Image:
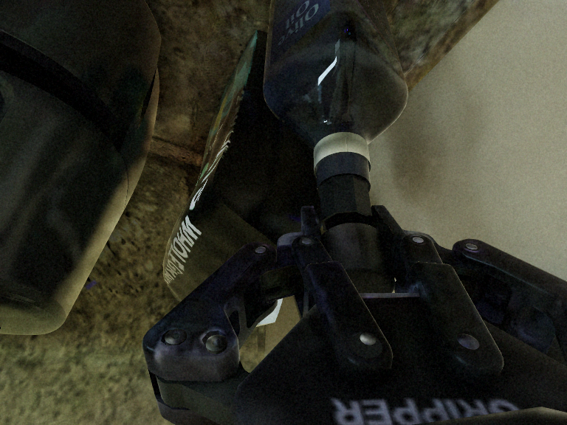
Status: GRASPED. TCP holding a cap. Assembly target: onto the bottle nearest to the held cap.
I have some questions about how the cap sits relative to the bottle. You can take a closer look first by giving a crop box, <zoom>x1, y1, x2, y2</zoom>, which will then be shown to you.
<zoom>300, 190, 440, 330</zoom>
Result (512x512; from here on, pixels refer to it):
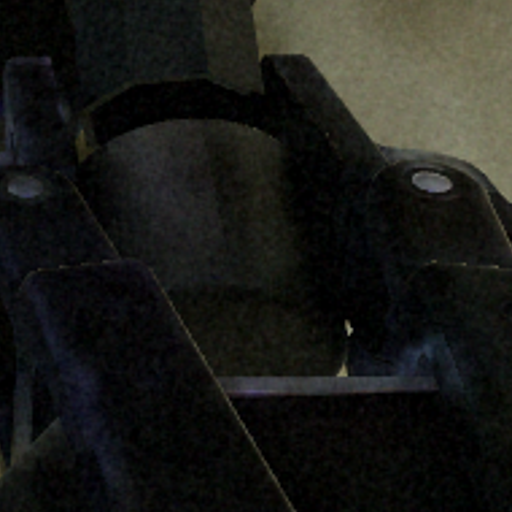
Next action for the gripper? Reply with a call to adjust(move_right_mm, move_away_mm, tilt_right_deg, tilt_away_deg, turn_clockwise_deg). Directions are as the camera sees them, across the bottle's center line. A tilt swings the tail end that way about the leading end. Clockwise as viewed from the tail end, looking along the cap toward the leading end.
adjust(0.0, 1.0, -4, 15, 0)
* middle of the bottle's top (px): [172, 122]
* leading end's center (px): [180, 201]
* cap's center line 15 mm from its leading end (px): [197, 294]
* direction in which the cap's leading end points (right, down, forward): [0.01, -0.69, 0.72]
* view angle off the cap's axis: 51 degrees
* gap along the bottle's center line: 13 mm
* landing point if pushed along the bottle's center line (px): [172, 118]
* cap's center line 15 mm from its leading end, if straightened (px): [190, 310]
